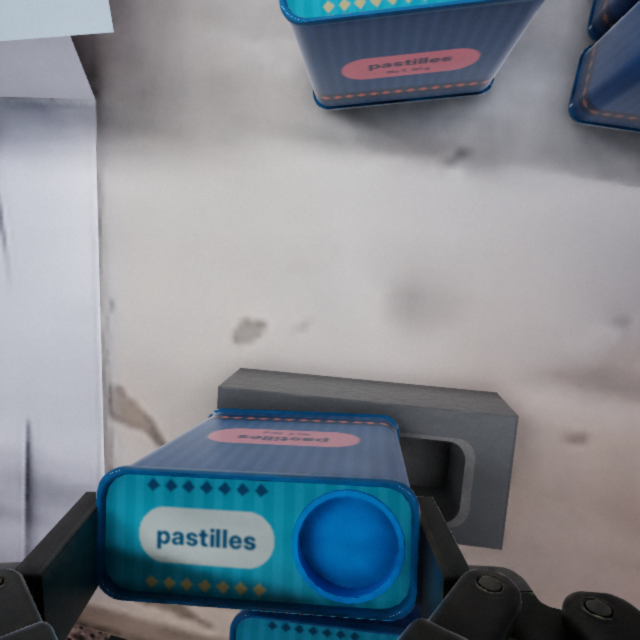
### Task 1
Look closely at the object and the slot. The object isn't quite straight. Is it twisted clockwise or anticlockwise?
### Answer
anticlockwise
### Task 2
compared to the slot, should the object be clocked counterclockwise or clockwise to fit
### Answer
clockwise
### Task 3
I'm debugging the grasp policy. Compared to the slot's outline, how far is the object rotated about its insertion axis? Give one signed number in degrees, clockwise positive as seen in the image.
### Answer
-4°
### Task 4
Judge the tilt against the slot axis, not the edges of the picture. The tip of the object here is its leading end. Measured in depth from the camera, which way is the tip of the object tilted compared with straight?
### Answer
Away from the camera
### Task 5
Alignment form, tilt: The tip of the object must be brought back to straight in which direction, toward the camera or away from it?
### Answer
The tip must be brought back 7° toward the camera.
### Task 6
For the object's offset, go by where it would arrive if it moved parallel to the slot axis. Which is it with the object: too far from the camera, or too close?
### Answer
Too close to the camera, 5 mm.
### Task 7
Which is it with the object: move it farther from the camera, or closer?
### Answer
Move it farther from the camera, 5 mm.
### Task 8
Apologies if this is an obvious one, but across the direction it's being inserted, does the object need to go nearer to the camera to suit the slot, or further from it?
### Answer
further
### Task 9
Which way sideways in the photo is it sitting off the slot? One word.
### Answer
left
